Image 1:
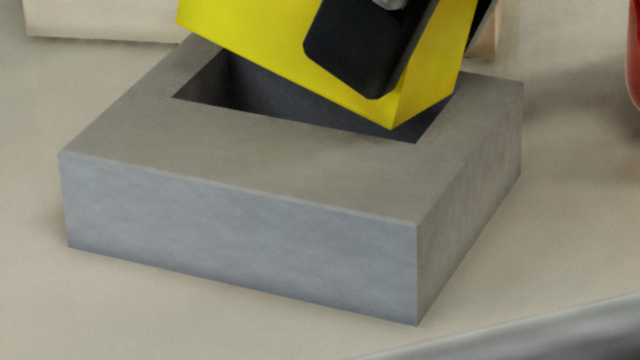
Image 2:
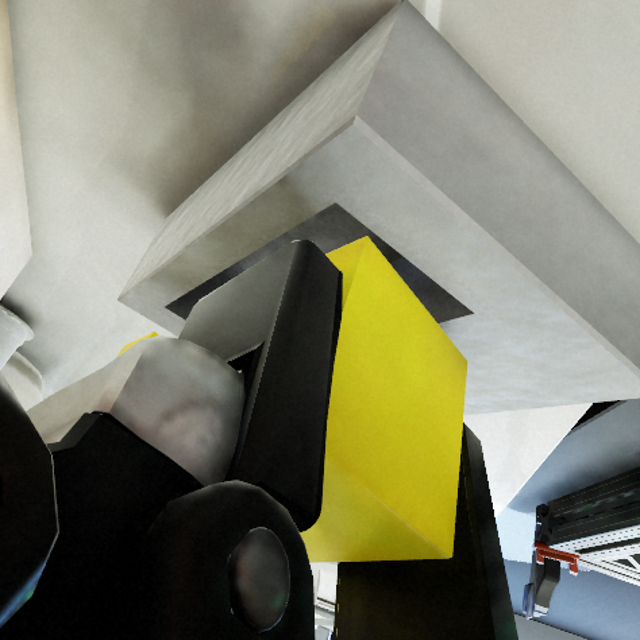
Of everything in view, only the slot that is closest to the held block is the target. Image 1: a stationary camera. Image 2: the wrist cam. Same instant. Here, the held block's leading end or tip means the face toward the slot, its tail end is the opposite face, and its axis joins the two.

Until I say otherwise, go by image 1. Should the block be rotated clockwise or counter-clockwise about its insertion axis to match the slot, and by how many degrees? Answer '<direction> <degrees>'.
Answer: counter-clockwise 9.3
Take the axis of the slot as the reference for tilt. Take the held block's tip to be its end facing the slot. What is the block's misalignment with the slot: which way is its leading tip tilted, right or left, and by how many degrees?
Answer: Left, 13.7 degrees
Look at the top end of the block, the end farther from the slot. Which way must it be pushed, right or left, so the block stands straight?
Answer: Left
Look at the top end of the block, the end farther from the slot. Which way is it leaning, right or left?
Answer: Right
